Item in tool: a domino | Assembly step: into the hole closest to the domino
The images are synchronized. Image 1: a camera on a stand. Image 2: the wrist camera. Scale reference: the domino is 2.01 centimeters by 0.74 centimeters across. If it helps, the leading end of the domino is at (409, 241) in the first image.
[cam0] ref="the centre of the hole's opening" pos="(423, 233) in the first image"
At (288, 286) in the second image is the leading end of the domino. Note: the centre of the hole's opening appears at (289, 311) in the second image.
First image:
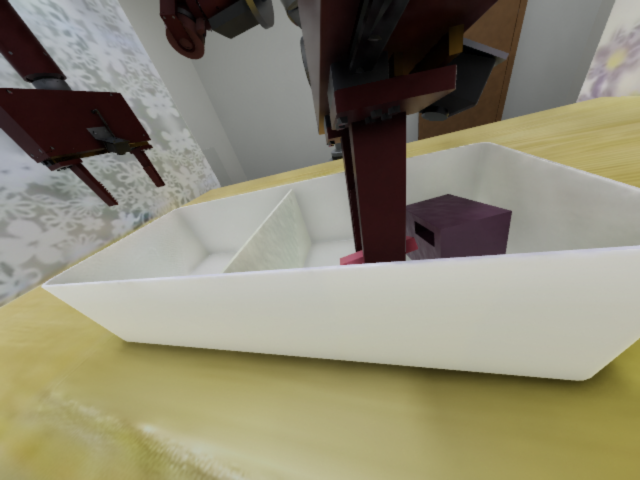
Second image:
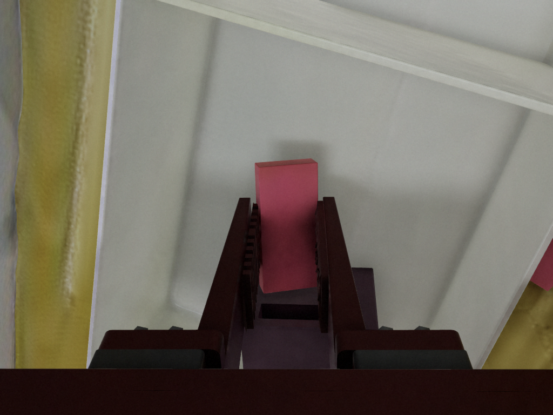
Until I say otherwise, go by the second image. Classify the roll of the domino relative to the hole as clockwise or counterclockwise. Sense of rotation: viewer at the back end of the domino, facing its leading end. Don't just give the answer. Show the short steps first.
Across its leading end, its midline runs from (261, 289) to (315, 282)
Matched to the hole, that would run from (261, 285) to (316, 286)
So it's rolled about 20° counterclockwise
=> counterclockwise

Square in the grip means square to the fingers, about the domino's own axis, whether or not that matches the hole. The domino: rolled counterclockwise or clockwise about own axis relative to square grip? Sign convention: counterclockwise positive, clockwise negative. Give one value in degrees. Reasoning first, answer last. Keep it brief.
Across its leading end, its midline runs from (261, 289) to (315, 282)
Square in the fingers, that would run from (260, 286) to (317, 285)
So it's rolled about 16° counterclockwise
=> 16

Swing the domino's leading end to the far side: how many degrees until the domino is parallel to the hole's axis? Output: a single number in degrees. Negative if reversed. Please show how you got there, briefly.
If it were straight, the domino would be seen about 57° from end-on
It's seen about 65° from end-on
Its back end leans 65 - 57 = 8° to the far side, so its leading end points to the near side
=> 8

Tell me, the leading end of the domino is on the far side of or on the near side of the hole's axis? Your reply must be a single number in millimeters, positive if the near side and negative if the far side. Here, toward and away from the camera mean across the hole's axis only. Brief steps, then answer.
The second image: leading end at (288, 286), hole at (289, 311)
The first image: leading end at (409, 241), hole at (423, 233)
Let g be the gap along the axis, d the offset away from the second image's camera, and s the offset to the right in the second image
s ≈ 0.0 mm
In the second image it looks 9.0 mm out along the axis: 0.82 g + 0.58 d = 9.0
In the first image it looks 2.7 mm across the axis (down is positive): 0.92 d - 0.39 s = 2.7
Solving: g = 8.9 mm, d = 2.9 mm
=> -2.9
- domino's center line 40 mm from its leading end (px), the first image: (349, 263)
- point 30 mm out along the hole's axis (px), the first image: (375, 245)
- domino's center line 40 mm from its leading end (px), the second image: (286, 177)
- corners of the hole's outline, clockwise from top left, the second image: (261, 303), (320, 305), (319, 320), (257, 318)
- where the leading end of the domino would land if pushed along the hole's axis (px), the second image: (289, 306)
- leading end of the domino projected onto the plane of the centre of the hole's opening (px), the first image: (424, 237)

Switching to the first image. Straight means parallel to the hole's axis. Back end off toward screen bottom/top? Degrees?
Toward screen bottom, 6°

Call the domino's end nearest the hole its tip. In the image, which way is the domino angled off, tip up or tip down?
Tip up

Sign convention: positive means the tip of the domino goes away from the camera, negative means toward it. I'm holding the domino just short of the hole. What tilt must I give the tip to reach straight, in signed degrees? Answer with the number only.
4

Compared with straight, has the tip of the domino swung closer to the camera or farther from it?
closer
